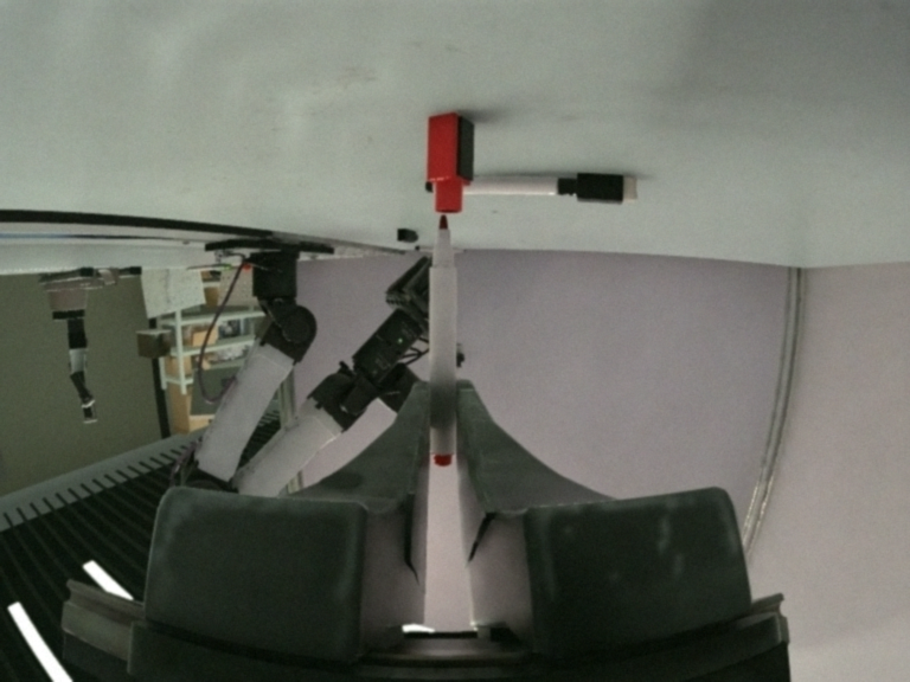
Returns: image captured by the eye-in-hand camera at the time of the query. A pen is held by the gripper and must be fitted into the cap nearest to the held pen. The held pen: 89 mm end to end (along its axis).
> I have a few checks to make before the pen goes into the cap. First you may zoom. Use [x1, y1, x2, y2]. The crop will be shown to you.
[390, 200, 510, 320]
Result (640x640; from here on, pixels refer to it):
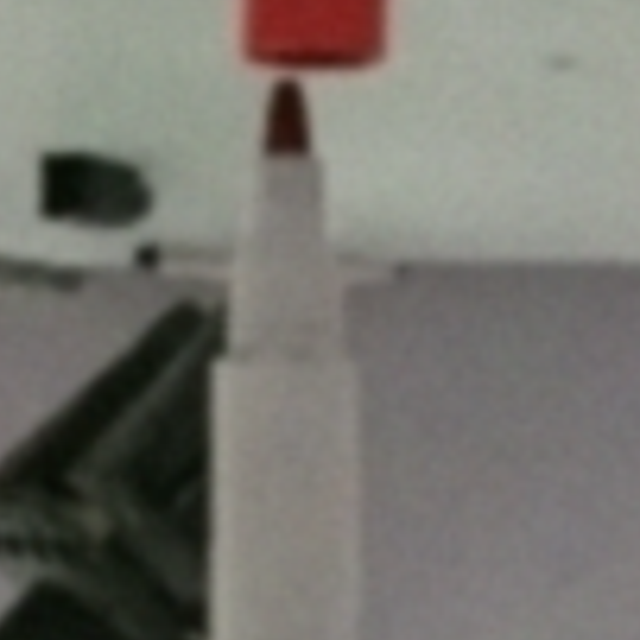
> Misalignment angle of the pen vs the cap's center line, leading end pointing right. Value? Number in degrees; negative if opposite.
-1
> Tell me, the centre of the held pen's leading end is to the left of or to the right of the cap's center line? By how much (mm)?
1.7 mm left
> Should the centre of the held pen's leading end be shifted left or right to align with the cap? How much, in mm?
1.7 mm right
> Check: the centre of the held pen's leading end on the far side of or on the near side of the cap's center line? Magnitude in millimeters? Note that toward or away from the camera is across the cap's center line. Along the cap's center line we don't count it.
Hard to tell from this view: probably between 0.0 mm and 11.0 mm to the far side. A closer look or another angle would help.
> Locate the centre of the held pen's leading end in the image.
[287, 78]
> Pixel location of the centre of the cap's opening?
[313, 59]
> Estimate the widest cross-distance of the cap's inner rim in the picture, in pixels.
118
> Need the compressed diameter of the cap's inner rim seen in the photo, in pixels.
19
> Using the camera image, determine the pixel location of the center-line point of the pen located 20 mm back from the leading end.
[285, 388]
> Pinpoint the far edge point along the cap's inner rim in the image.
[313, 69]
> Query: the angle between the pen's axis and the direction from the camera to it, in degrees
81
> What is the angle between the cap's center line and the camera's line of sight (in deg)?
80
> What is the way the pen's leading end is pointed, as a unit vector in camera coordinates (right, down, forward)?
[0.00, -0.99, -0.13]
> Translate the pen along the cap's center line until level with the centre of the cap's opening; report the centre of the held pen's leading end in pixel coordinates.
[287, 66]
